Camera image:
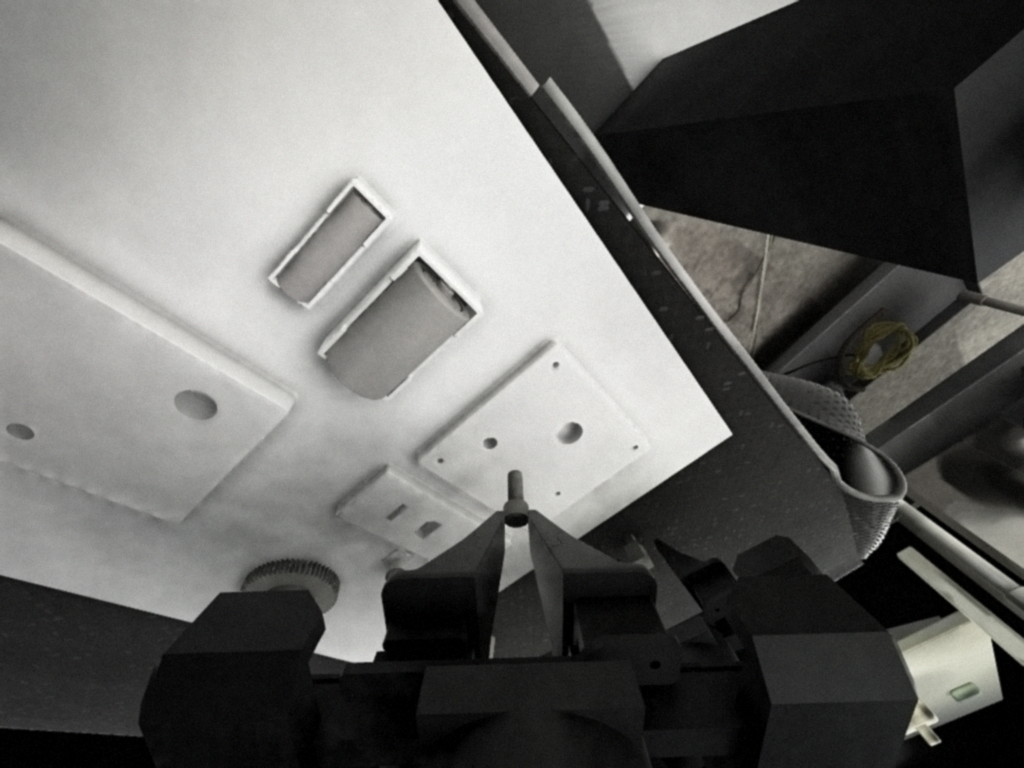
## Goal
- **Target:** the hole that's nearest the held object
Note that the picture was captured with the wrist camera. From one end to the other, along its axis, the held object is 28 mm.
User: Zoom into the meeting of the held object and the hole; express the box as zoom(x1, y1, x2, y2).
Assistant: zoom(440, 420, 550, 530)
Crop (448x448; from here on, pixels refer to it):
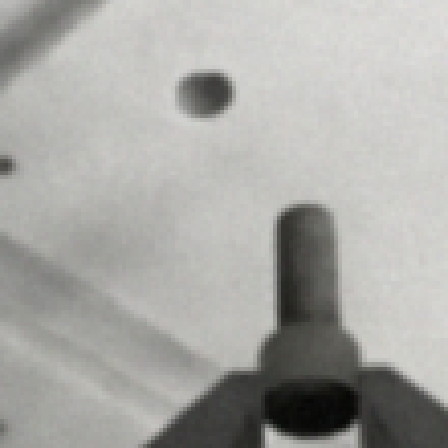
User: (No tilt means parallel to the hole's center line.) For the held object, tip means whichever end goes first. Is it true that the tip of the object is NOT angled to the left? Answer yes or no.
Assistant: yes
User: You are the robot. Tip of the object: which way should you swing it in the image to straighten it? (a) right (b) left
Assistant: b
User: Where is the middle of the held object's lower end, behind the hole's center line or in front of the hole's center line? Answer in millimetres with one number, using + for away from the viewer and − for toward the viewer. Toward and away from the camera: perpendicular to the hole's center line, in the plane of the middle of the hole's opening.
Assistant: 2
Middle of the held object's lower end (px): [305, 223]
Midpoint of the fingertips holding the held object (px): [321, 392]
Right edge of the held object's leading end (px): [335, 220]
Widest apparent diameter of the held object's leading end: 61 px
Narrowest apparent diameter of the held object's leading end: 40 px
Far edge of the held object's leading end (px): [309, 243]
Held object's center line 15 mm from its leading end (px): [308, 316]
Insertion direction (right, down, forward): [-0.17, -0.52, 0.84]
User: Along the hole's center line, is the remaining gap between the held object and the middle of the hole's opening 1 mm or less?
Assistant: No
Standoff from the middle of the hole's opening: 27 mm
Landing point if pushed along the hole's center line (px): [272, 91]
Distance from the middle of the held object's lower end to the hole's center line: 10 mm
